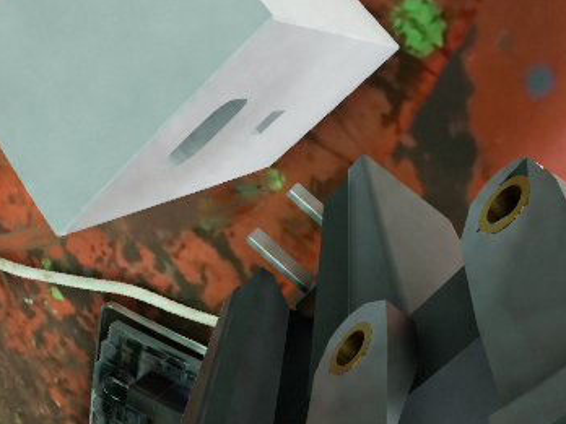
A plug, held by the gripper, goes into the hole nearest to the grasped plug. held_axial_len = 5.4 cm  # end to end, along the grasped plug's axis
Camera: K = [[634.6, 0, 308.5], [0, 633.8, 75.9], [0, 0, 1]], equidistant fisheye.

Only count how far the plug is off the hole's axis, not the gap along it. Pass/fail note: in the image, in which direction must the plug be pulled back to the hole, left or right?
Left

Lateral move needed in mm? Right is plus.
-1 mm

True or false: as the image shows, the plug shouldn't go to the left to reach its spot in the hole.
False

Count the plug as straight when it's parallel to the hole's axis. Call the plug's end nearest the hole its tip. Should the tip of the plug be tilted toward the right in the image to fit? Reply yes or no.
yes

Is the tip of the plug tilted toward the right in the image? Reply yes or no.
no

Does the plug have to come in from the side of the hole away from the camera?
No

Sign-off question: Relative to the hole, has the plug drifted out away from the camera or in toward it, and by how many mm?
In toward the camera, 2 mm

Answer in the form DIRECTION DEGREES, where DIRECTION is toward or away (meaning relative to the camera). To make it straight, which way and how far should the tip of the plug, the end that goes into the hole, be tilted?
away 4

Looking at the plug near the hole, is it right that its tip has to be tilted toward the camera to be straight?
No
